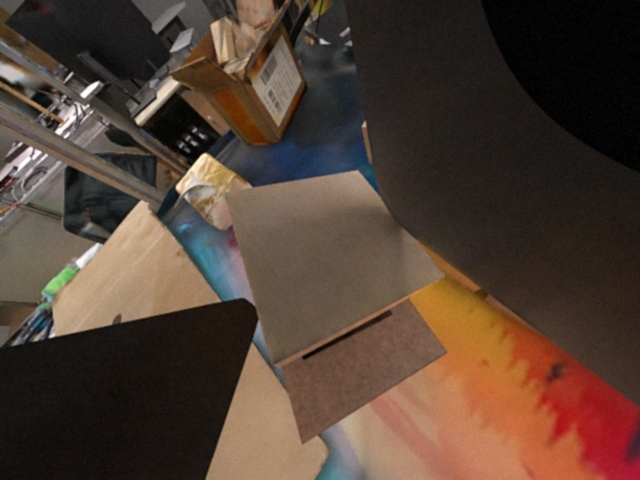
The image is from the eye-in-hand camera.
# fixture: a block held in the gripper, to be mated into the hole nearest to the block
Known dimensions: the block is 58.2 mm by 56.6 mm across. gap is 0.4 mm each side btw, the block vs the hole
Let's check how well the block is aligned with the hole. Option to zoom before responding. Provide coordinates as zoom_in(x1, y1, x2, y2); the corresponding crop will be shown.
zoom_in(210, 190, 490, 470)
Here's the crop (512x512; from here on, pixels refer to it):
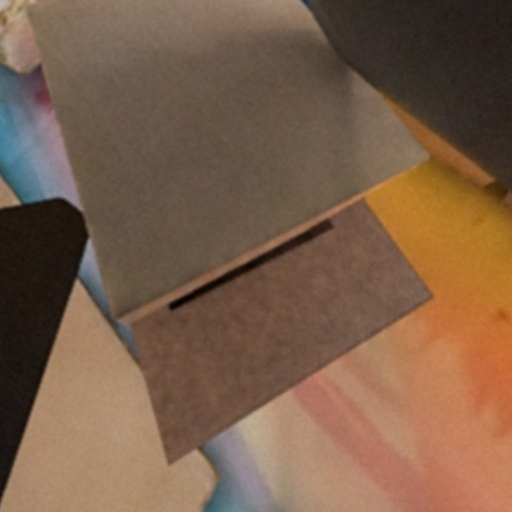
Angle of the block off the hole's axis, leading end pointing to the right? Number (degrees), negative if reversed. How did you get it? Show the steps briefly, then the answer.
Leading end at [182, 185]
50 mm back along its center line: [211, 104]
If it were straight, that would be at [179, 98]
The difference has a component of 32.2 px to the right
At about 4.79 px/mm, that's 32.2 / 4.79 = 6.7 mm
Its tail end leans asin(6.7 / 50) = 8° that way, so its leading end points to the left
Final answer: -8
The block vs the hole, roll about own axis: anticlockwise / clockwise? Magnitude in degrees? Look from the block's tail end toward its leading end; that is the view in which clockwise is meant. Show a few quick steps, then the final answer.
Across its leading end, its midline runs from [93, 221] to [257, 155]
Matched to the hole, that would run from [92, 219] to [258, 157]
So it's rolled about 1° anticlockwise
Final answer: anticlockwise, 1°
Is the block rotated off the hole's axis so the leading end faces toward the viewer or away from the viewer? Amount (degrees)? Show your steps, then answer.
Leading end at [182, 185]
50 mm back along its center line: [211, 104]
If it were straight, that would be at [179, 98]
The difference has a component of 1.9 px toward the viewer
At about 3.97 px/mm, that's 1.9 / 3.97 = 0.5 mm
Its tail end leans asin(0.5 / 50) = 1° that way, so its leading end points away from the viewer
Final answer: away, 1°
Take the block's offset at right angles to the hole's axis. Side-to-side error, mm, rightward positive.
-12.1 mm
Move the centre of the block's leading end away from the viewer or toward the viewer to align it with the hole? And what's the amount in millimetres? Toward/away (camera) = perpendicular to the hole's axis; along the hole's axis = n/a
away, 5.0 mm
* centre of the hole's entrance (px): [218, 185]
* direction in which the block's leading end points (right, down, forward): [-0.16, 0.56, 0.81]
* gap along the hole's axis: 10.1 mm
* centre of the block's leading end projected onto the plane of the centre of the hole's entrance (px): [183, 196]
